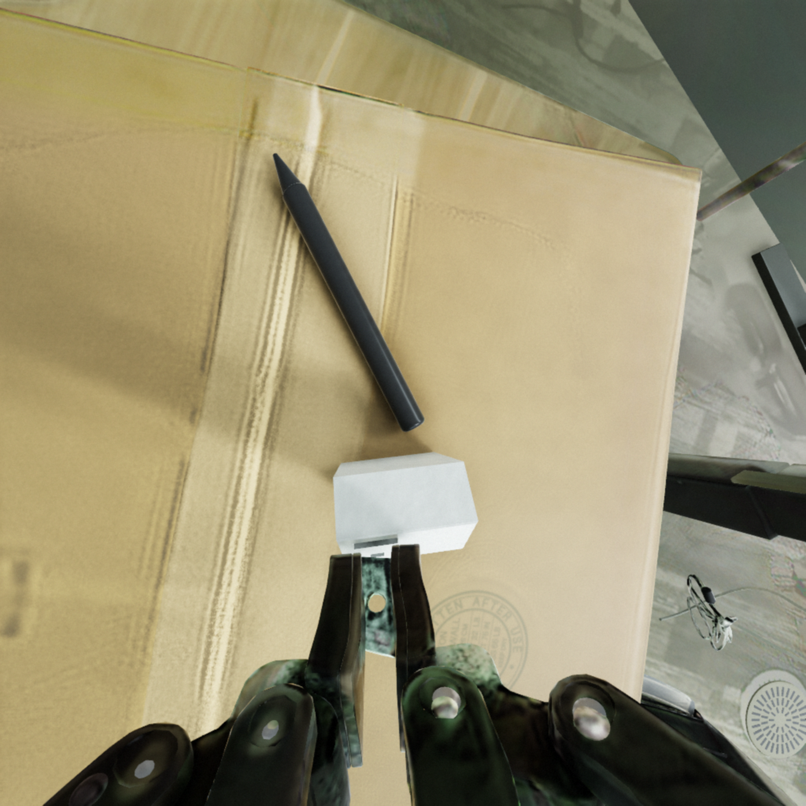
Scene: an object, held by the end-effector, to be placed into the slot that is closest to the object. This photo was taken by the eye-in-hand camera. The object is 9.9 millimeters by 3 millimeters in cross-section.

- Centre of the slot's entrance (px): [375, 543]
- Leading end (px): [375, 556]
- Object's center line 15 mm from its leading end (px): [377, 613]
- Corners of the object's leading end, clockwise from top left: [357, 555], [392, 553], [392, 556], [358, 559]
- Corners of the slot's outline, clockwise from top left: [352, 543], [398, 537], [398, 543], [354, 549]
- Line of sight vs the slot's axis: 75°
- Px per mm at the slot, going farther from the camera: 0.9
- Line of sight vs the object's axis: 72°
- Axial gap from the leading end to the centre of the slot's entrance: 3.0 mm
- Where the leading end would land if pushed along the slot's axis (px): [374, 545]
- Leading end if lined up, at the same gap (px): [376, 554]

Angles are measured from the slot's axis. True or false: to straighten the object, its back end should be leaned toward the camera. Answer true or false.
false

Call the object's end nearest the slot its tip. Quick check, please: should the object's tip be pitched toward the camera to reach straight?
Yes

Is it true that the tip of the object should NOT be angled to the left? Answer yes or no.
no

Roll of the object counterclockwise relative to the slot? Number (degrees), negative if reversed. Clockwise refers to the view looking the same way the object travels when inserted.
1

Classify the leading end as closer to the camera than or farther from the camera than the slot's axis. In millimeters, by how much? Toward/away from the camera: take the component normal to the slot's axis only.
1.8 mm farther
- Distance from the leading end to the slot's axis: 1.9 mm
